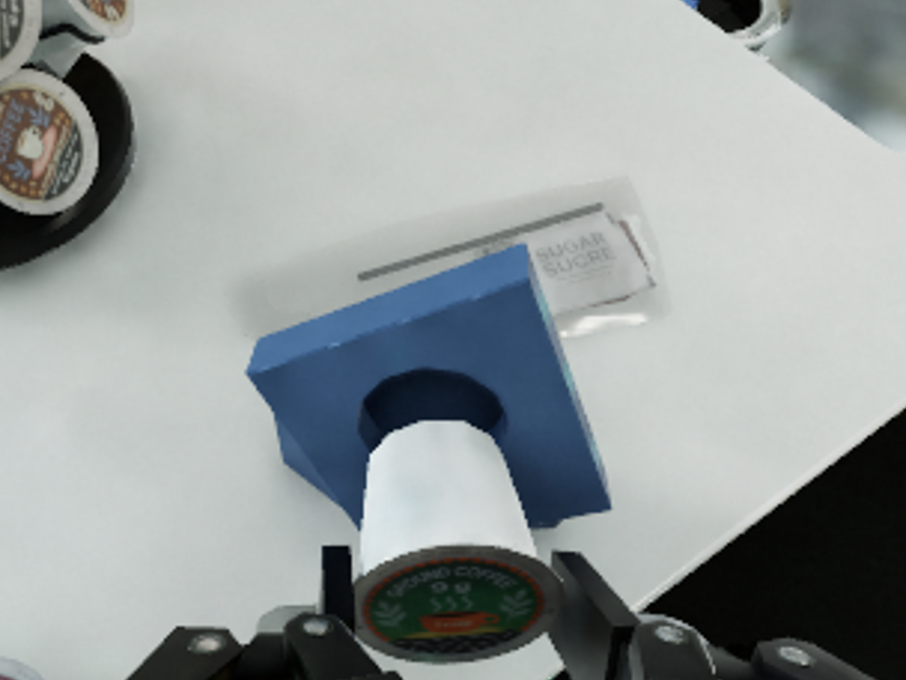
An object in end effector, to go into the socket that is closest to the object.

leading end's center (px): (434, 467)
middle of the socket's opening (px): (431, 427)
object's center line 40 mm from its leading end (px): (449, 590)
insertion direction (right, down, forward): [0.15, -0.71, 0.69]
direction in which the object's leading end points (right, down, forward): [0.01, -0.72, 0.70]
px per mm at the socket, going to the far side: 2.7
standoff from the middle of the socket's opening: 3.0 mm
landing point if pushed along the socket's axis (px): (434, 459)

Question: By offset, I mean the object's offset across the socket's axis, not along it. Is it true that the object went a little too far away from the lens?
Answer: Yes

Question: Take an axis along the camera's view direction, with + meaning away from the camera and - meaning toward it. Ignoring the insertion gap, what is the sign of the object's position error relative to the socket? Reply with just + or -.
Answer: +
